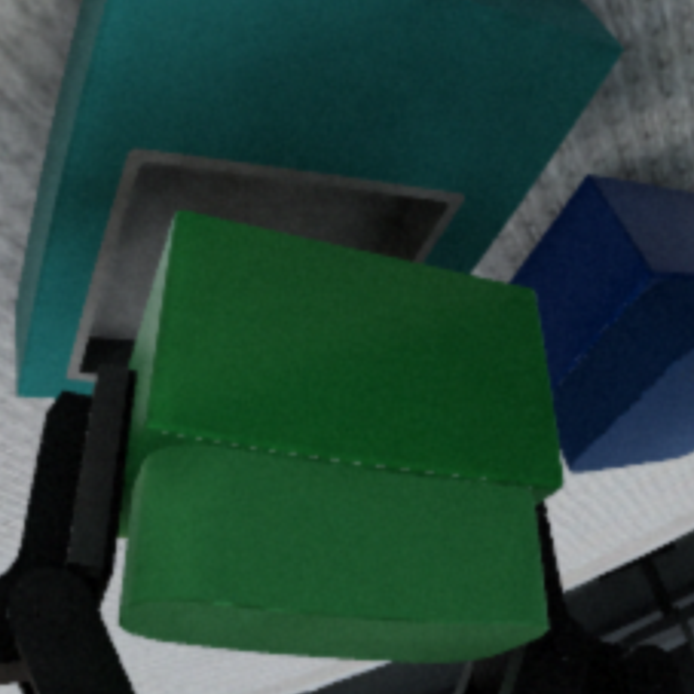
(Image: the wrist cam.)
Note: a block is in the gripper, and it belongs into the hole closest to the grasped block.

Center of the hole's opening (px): (254, 293)
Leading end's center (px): (308, 350)
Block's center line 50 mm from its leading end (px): (303, 610)
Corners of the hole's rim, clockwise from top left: (141, 160), (451, 202), (332, 383), (78, 373)
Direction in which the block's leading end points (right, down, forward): [0.00, -0.73, 0.68]
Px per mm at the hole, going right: 4.7
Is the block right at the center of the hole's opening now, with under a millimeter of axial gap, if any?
No
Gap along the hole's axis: 22.0 mm
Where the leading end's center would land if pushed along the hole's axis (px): (283, 264)
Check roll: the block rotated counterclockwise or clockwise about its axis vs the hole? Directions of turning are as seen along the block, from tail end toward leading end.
Counterclockwise
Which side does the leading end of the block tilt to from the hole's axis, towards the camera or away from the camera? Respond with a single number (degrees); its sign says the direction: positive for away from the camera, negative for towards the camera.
-1
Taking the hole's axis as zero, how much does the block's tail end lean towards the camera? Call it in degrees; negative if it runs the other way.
-1
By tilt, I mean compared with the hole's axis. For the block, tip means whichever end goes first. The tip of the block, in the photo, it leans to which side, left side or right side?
right
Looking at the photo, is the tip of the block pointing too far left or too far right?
It's pointing too far right.
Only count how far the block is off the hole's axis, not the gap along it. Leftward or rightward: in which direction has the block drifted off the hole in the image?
Rightward
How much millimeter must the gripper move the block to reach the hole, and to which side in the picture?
7.5 mm to the left
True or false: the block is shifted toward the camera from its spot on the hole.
True
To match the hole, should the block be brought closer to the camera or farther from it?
Farther
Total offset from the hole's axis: 10.2 mm
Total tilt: 15°
